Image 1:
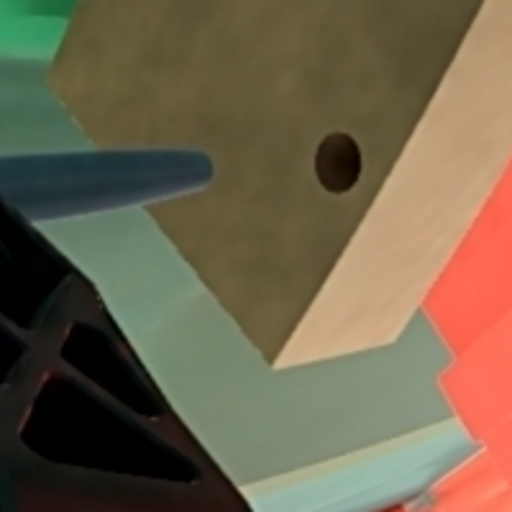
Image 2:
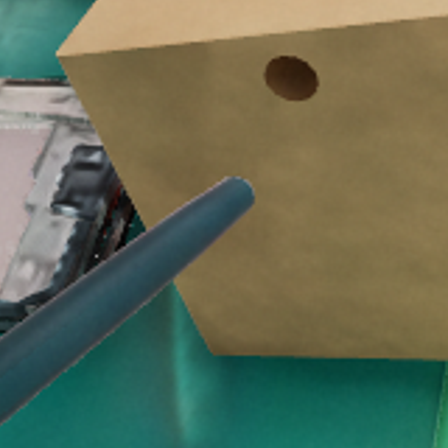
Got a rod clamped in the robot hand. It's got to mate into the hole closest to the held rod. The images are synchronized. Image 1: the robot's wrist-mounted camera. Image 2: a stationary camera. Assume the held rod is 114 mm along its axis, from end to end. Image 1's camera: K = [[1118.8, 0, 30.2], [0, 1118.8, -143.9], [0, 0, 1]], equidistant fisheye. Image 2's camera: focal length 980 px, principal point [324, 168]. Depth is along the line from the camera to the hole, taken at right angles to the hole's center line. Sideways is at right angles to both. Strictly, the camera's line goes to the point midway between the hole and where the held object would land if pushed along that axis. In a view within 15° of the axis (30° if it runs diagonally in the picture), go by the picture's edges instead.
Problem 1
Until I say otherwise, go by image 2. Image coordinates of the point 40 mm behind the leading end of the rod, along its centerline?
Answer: [28, 358]
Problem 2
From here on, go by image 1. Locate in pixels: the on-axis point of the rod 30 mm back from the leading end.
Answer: [50, 187]
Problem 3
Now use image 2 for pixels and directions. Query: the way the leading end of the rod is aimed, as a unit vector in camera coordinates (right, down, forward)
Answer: [0.47, -0.40, 0.79]
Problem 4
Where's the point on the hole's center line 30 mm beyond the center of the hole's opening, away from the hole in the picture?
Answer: [228, 215]
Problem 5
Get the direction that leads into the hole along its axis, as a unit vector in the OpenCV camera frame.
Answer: [0.24, -0.65, 0.72]
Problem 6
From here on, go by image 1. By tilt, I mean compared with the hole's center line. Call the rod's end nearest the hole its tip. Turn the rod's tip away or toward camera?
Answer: toward
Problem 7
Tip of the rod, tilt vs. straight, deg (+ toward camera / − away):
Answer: -20°
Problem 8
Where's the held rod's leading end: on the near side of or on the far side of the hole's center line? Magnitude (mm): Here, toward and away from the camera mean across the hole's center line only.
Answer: far side, 0.2 mm
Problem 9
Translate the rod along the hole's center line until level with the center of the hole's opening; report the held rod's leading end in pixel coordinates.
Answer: [336, 163]
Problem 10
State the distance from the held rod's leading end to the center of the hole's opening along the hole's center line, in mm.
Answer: 25.0 mm
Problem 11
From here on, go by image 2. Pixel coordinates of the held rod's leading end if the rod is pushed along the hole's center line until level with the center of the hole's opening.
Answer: [292, 79]
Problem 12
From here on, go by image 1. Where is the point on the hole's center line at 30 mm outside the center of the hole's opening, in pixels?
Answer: [167, 170]
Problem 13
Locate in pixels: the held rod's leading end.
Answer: [198, 169]
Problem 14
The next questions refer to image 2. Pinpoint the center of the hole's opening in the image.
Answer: [291, 79]
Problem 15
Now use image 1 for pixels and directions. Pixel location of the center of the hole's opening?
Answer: [337, 162]
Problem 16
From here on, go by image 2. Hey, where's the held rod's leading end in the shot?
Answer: [242, 190]
